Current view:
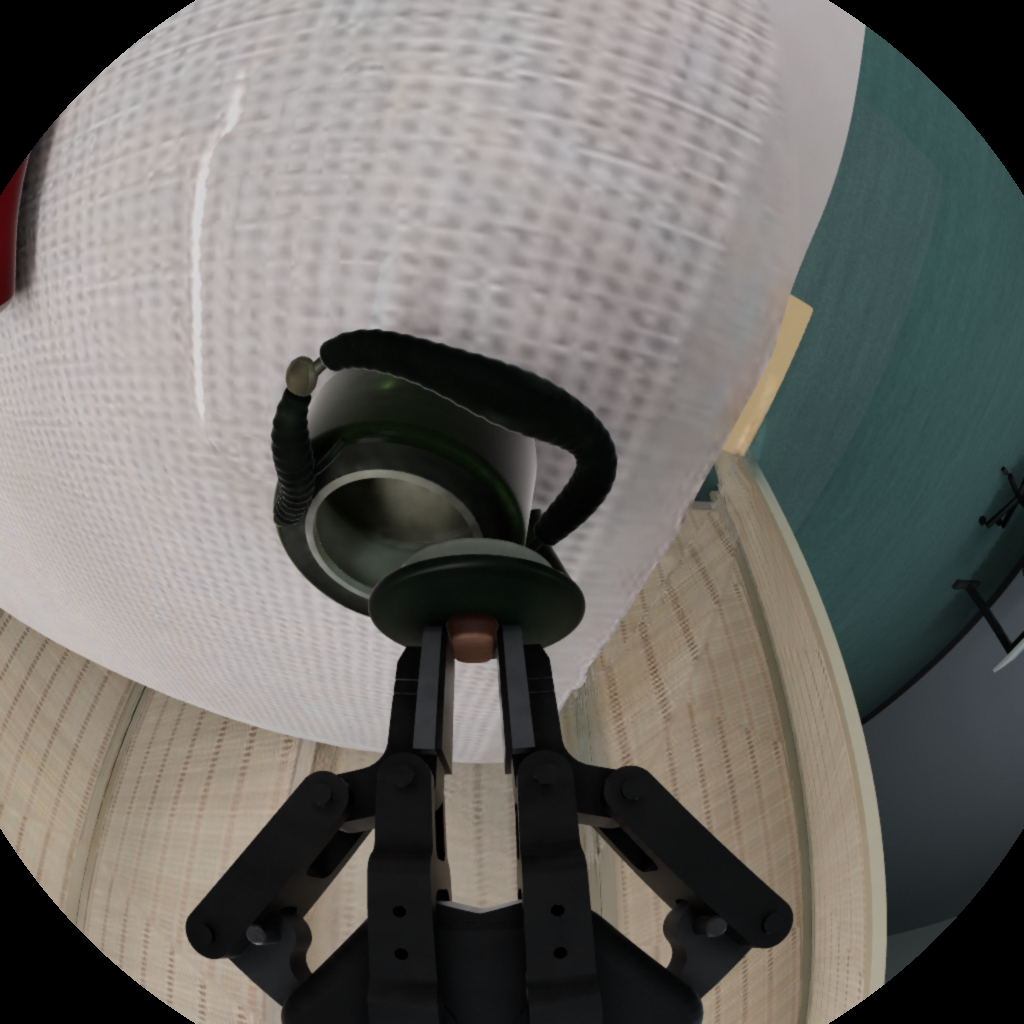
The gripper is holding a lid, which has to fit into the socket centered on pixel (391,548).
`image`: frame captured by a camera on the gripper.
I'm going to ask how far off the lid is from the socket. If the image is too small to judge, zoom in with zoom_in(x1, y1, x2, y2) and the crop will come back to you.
zoom_in(180, 320, 710, 850)
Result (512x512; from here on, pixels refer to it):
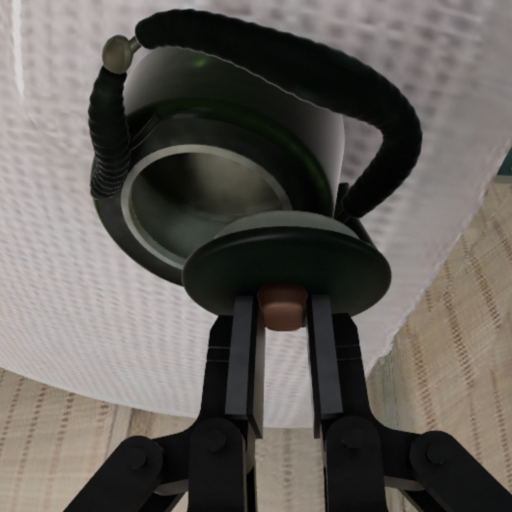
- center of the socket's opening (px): (204, 220)
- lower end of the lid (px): (286, 254)
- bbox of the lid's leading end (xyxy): [210, 208, 361, 287]
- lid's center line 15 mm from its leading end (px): (286, 298)
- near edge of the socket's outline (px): (209, 153)
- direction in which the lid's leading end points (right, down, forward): [-0.05, -0.76, 0.65]
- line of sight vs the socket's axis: 45.3°
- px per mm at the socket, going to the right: 3.0
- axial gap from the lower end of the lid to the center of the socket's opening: 11.5 mm
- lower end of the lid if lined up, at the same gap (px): (198, 246)
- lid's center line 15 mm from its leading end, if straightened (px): (285, 293)
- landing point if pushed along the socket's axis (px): (287, 228)
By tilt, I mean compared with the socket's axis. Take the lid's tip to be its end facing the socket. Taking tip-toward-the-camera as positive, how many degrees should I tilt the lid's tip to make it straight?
-10.5 degrees
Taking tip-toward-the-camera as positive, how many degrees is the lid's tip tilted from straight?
10.5 degrees
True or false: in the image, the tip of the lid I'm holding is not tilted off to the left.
False
